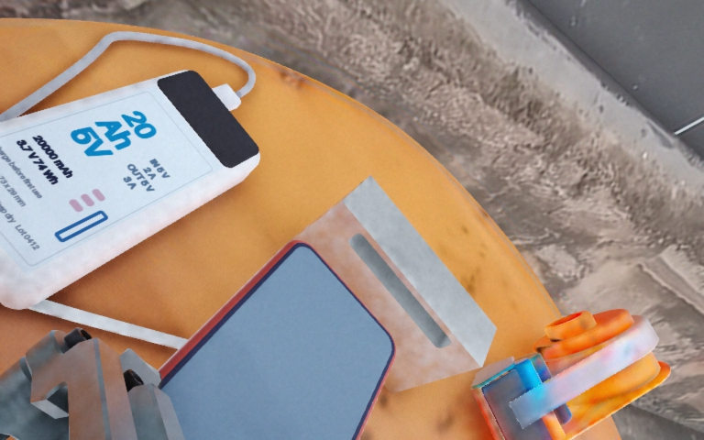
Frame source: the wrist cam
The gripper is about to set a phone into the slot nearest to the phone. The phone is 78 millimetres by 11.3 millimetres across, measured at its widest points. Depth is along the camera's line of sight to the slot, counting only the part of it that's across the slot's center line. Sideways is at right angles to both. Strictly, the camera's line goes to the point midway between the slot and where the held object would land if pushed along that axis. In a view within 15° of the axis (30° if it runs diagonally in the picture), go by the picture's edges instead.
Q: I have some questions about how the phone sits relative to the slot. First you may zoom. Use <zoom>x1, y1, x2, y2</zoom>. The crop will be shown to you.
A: <zoom>160, 10, 590, 440</zoom>
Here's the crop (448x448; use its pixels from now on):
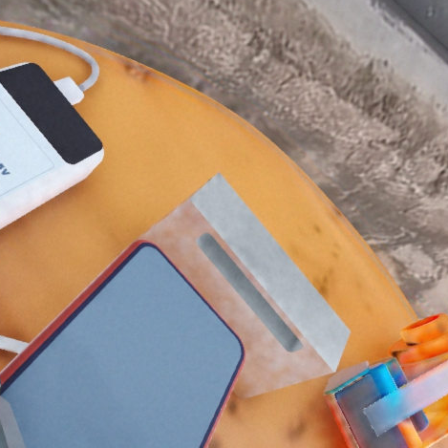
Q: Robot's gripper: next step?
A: Swing the phone's back end 4° left and 6° away from the camera, pivoting on its leading end. Move the phone 21.9 mm right. Then slide it straight in.
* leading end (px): [193, 294]
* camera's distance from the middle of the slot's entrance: 25.7 cm
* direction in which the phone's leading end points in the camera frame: [0.38, -0.44, 0.81]
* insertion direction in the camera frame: [0.47, -0.47, 0.74]
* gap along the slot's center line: 23.8 mm
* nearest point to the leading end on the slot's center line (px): [229, 322]
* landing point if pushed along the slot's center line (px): [215, 267]
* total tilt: 7°
